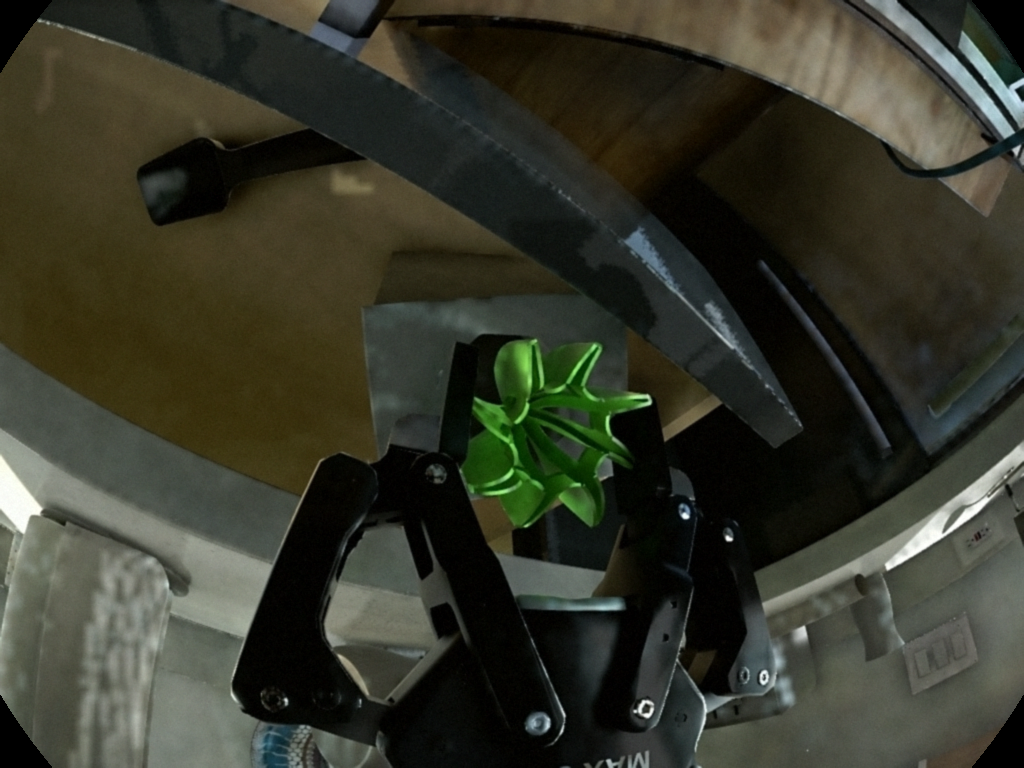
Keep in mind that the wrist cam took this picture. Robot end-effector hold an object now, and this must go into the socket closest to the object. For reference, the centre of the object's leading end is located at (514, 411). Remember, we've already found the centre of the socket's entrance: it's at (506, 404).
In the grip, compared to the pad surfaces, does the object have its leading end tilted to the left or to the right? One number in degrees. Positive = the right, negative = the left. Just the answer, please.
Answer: -3

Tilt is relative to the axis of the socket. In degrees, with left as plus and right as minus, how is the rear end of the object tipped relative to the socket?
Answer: -3°

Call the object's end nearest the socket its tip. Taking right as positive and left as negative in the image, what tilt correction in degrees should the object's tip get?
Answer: 3°

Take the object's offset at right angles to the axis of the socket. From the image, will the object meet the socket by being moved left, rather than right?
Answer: Yes

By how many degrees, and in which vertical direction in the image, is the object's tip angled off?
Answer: 2° down

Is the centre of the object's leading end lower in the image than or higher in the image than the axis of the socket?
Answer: Lower

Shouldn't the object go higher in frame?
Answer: Yes

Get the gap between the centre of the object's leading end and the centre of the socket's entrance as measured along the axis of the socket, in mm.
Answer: 5

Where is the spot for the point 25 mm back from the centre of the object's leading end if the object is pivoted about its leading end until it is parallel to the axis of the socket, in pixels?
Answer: (532, 427)

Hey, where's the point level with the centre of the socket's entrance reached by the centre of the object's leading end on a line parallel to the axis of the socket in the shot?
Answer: (510, 408)

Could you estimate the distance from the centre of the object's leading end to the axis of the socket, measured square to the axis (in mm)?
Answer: 3
